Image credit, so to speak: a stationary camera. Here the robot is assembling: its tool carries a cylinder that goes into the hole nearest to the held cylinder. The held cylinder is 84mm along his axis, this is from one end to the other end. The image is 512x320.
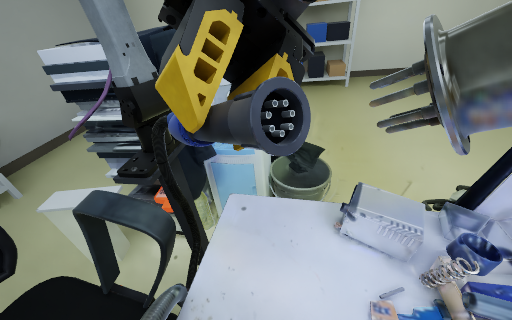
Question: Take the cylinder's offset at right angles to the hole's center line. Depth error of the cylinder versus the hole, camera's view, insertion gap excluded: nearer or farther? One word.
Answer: farther
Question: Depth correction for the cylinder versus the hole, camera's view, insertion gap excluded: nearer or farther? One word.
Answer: nearer
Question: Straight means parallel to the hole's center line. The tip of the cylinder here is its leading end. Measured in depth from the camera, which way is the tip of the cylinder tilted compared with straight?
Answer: Toward the camera
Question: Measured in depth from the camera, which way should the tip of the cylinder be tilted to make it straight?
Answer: Away from the camera
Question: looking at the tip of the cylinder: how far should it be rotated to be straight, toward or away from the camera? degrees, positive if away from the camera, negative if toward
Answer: +10°
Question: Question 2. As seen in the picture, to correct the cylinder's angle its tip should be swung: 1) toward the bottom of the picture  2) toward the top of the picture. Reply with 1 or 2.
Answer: 2
